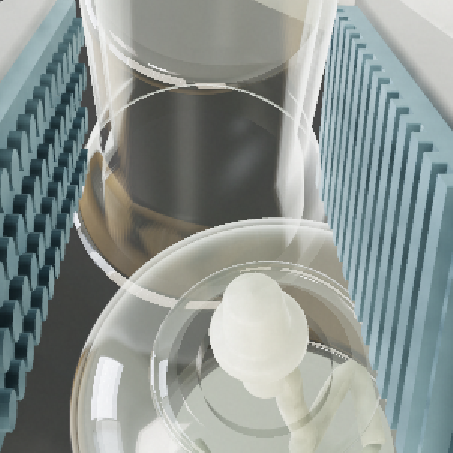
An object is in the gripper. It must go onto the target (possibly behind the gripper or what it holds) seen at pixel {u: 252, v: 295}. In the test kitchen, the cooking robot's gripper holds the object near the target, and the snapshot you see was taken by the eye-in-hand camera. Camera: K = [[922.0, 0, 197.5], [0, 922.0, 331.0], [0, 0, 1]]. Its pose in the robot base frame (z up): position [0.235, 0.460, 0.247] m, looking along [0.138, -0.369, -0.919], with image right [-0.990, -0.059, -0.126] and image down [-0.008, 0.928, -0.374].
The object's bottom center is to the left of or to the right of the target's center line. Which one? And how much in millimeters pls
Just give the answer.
4.1 mm left
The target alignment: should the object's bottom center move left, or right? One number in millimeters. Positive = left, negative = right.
-4.1
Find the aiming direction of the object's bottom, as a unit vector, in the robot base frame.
[0.14, 0.00, -0.99]
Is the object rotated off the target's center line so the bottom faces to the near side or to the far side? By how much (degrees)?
1.7° to the far side
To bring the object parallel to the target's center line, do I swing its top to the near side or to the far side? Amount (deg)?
1.7° to the far side
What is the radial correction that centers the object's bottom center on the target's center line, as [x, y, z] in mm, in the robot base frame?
[-4.2, -0.3, 0.0]
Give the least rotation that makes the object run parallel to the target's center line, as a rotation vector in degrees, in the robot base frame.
[0, 8, 0]
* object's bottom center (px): (202, 194)
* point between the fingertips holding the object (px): (205, 99)
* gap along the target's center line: 33.1 mm
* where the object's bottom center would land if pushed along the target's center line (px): (226, 296)
